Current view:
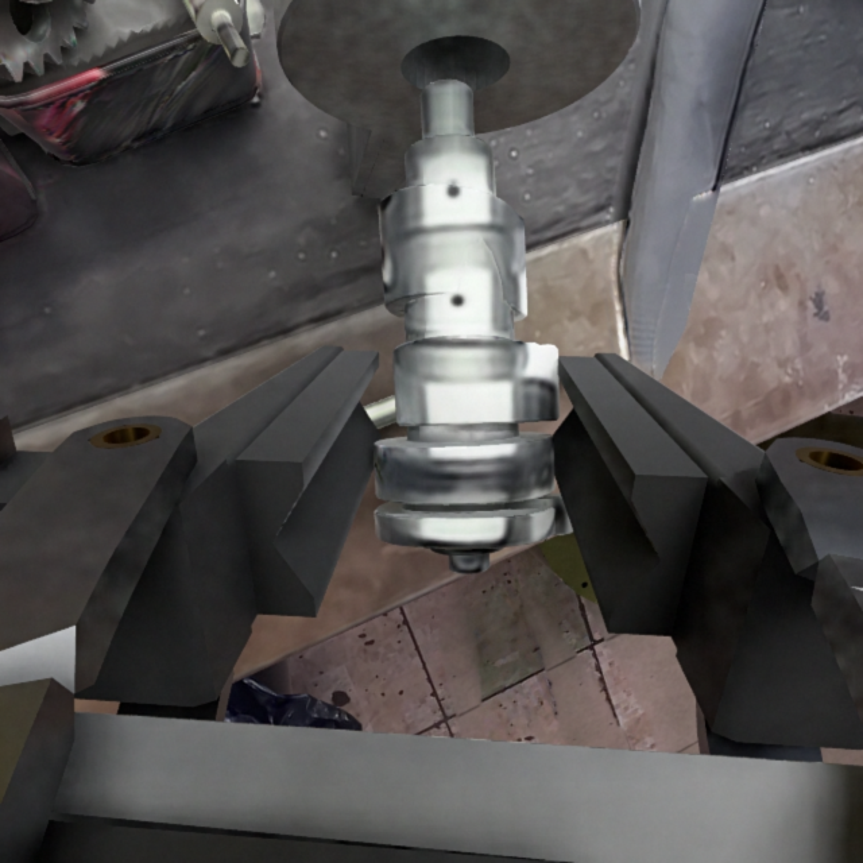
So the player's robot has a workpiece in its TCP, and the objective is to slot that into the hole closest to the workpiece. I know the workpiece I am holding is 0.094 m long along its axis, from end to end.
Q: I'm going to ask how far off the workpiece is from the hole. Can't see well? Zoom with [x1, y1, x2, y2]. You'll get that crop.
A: [200, 0, 720, 520]
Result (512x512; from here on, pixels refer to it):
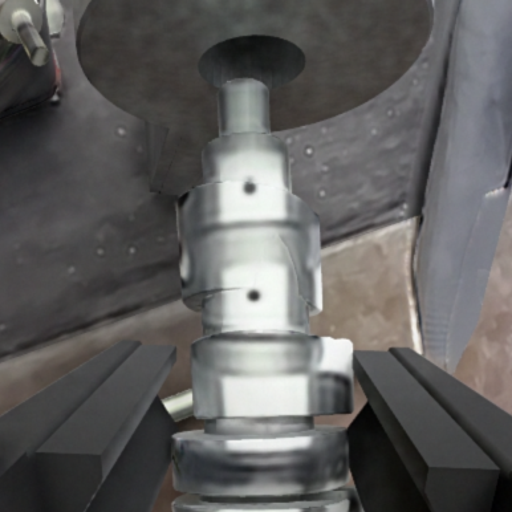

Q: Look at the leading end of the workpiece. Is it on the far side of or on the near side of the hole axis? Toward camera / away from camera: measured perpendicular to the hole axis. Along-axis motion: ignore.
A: Far side

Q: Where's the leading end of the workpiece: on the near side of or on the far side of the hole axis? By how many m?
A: Far side, 0.0055 m

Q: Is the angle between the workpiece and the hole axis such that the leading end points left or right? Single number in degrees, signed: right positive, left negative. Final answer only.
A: 0

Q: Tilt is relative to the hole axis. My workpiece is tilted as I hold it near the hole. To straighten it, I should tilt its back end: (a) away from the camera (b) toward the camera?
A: a

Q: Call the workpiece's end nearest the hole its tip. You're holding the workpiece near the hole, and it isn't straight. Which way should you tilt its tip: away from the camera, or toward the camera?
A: toward

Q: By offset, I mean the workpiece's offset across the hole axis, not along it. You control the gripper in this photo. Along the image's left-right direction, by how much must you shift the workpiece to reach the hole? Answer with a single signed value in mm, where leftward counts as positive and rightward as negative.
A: -1.8 mm

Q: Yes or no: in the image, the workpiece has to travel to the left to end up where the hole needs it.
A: No
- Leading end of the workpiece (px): [242, 91]
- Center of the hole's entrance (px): [251, 66]
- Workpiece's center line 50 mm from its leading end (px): [252, 351]
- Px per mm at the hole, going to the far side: 3.0
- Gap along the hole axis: 0.0016 m
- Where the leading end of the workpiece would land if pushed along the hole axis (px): [242, 82]
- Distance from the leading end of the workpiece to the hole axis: 0.0058 m
